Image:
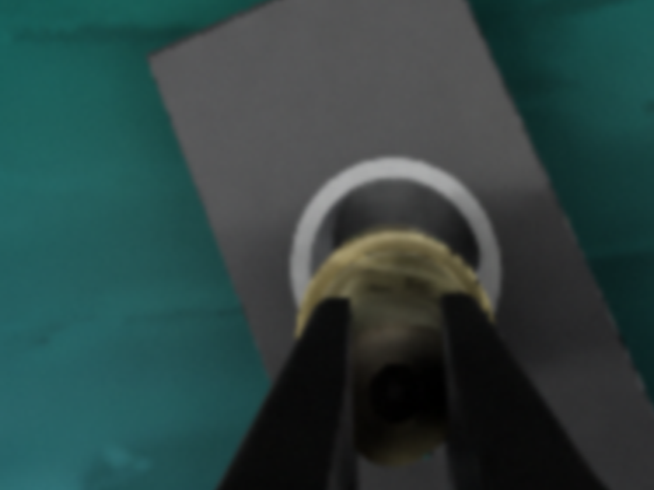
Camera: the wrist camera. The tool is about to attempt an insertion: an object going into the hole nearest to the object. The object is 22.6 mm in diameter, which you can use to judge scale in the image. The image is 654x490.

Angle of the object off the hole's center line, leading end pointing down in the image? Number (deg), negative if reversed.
1
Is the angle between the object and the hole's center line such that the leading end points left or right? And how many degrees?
5° left
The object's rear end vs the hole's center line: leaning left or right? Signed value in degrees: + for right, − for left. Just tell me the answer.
5
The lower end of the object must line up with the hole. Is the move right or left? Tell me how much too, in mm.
0.1 mm left
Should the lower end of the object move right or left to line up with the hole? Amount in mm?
0.1 mm left
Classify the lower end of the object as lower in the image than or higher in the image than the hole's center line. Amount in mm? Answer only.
4.0 mm lower
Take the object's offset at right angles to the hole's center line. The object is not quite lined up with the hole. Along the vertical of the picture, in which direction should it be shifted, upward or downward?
Upward
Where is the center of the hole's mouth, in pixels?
(395, 268)
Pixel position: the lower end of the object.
(394, 303)
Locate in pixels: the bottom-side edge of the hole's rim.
(395, 362)
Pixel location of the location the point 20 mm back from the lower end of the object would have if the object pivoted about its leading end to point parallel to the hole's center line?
(380, 340)
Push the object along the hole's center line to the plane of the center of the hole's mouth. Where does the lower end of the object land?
(395, 299)
